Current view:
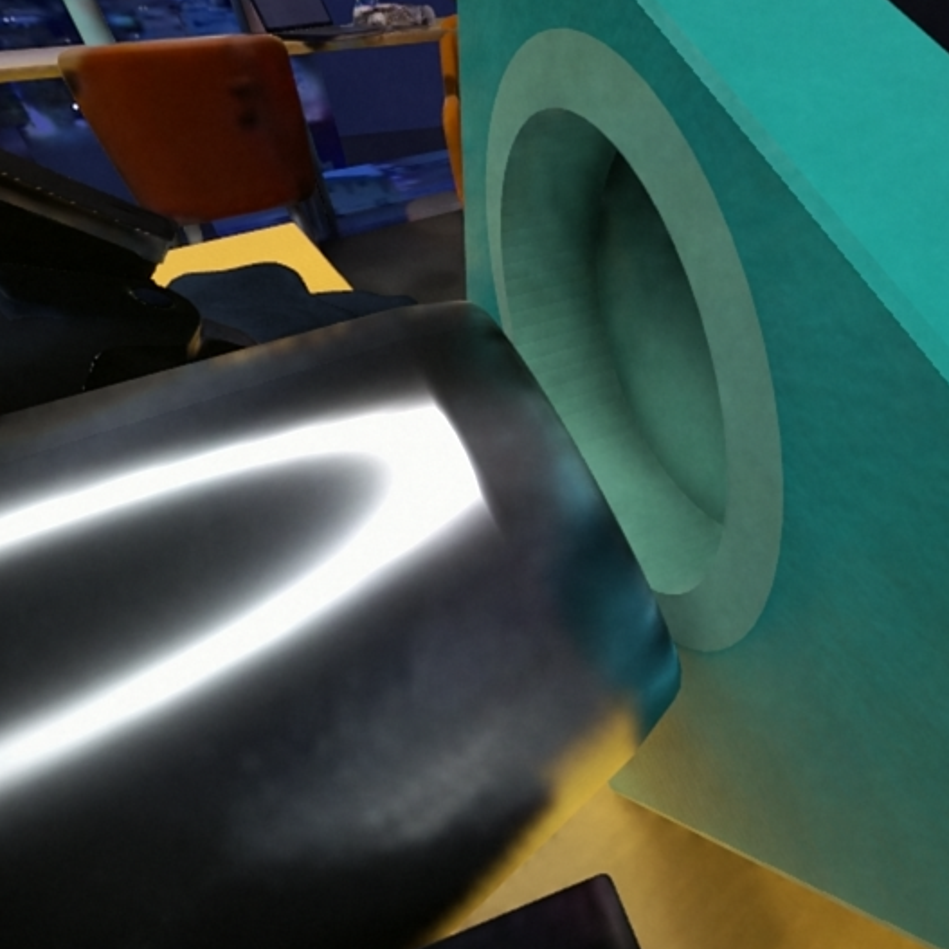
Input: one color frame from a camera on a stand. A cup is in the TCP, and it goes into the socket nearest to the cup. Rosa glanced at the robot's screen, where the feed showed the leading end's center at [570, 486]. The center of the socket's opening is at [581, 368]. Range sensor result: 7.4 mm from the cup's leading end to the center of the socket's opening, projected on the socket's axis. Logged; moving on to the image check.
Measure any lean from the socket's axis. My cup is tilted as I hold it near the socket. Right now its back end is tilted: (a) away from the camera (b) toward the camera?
a

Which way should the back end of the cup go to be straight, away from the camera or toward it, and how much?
Toward the camera, 9 degrees.

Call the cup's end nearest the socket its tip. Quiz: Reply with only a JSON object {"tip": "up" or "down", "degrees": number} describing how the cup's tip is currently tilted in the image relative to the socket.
{"tip": "up", "degrees": 10}

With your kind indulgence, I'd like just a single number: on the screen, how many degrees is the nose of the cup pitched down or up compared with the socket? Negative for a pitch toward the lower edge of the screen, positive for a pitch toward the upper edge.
+10°

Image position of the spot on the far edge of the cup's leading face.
[547, 473]

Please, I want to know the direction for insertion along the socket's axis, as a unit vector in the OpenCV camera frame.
[0.90, -0.29, 0.33]

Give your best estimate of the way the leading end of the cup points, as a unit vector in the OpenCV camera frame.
[0.87, -0.46, 0.18]

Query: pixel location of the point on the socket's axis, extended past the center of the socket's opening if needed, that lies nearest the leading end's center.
[533, 382]

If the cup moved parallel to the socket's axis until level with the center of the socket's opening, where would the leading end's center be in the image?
[617, 468]
